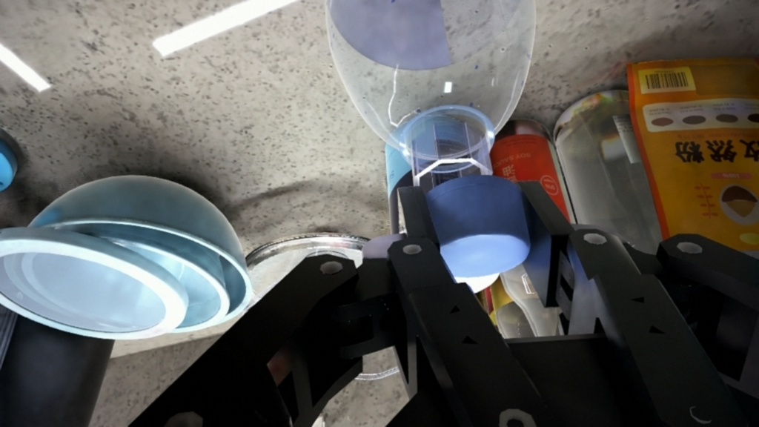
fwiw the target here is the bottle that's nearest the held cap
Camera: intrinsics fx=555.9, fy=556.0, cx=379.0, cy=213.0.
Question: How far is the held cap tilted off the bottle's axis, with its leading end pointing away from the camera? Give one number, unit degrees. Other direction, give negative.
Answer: -5
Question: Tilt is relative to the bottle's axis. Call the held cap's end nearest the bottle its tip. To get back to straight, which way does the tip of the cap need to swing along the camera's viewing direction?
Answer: Away from the camera
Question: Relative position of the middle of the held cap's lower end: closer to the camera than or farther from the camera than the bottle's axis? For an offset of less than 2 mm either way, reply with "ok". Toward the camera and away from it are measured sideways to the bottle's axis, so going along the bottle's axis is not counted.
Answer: farther
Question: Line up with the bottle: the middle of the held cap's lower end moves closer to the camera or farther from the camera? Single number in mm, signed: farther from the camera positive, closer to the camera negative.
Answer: -3.6
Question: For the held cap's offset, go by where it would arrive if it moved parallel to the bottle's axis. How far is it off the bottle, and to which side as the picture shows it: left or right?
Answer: 4.3 mm to the right
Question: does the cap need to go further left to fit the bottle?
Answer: yes
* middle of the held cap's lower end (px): [470, 202]
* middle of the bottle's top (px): [452, 184]
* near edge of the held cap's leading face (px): [466, 175]
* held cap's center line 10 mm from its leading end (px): [474, 231]
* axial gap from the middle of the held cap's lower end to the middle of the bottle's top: 5.2 mm
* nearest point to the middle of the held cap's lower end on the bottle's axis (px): [454, 197]
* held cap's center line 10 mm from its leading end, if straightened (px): [474, 230]
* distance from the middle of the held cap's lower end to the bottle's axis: 5.6 mm
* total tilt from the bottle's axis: 5°
